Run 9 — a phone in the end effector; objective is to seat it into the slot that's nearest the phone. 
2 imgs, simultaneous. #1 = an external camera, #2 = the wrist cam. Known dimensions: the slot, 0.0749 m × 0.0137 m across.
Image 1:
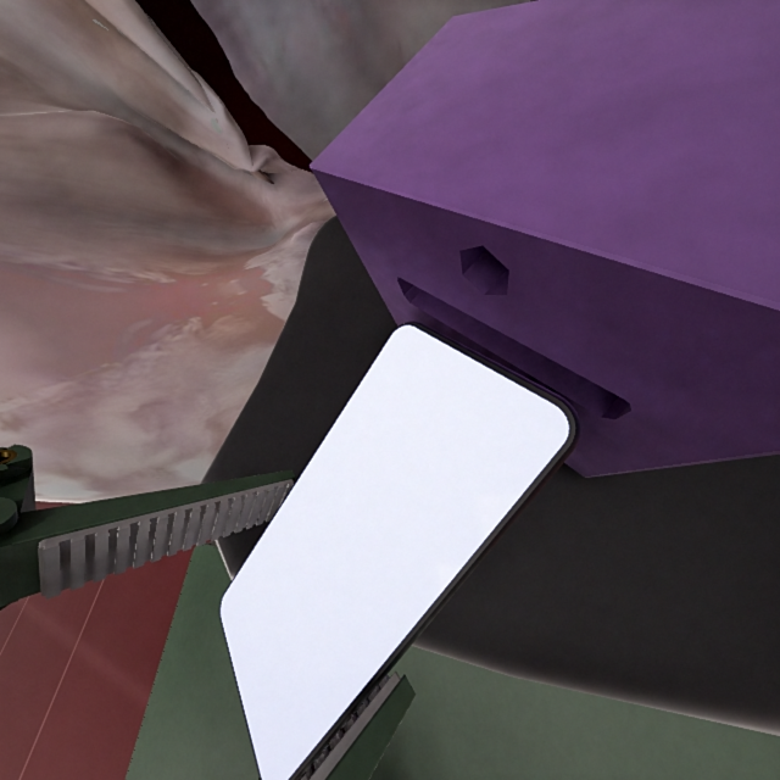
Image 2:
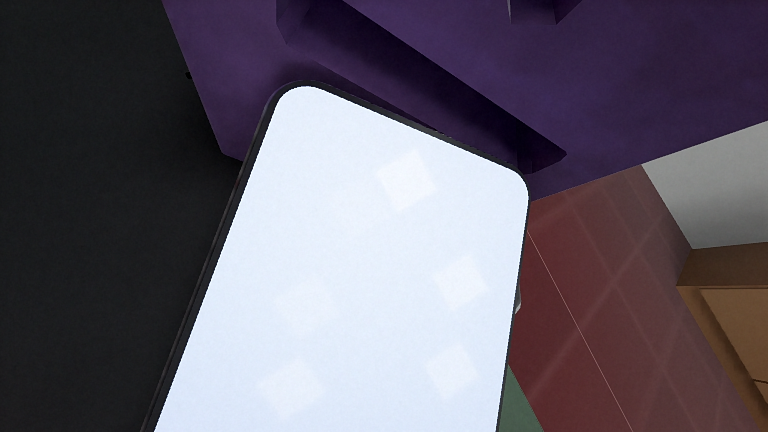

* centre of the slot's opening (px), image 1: (484, 336)
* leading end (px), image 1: (480, 355)
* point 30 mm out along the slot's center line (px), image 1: (417, 410)
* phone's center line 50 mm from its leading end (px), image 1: (394, 474)
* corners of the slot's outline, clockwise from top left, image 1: (394, 274), (638, 406), (609, 422), (406, 300)
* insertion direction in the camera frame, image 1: [0.68, -0.73, 0.03]
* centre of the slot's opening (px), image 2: (440, 103)
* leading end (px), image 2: (422, 131)
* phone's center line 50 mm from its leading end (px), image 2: (374, 332)
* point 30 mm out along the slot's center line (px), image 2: (423, 218)
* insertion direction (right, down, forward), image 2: [0.20, -0.90, 0.39]
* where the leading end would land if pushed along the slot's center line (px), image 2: (423, 123)
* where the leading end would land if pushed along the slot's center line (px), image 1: (485, 348)
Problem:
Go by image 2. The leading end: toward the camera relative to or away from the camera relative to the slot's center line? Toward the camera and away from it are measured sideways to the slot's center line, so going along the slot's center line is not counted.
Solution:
away
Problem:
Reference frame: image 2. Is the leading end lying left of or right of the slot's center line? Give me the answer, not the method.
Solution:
left
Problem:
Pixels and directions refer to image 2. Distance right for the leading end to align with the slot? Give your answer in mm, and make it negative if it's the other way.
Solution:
+3.2
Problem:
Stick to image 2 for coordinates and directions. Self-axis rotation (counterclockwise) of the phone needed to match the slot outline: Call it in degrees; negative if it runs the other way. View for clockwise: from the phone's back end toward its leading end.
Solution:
-5
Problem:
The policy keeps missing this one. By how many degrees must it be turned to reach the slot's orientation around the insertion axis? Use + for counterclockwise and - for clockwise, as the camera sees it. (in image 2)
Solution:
-5°
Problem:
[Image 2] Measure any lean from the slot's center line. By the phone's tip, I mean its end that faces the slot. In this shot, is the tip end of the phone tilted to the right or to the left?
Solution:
It's tilted to the right.
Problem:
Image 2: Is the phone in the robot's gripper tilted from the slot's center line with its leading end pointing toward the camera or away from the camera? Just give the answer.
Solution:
toward
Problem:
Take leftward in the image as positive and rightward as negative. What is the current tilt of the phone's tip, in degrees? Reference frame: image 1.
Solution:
7°
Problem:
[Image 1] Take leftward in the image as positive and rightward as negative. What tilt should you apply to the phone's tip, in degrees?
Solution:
-7°
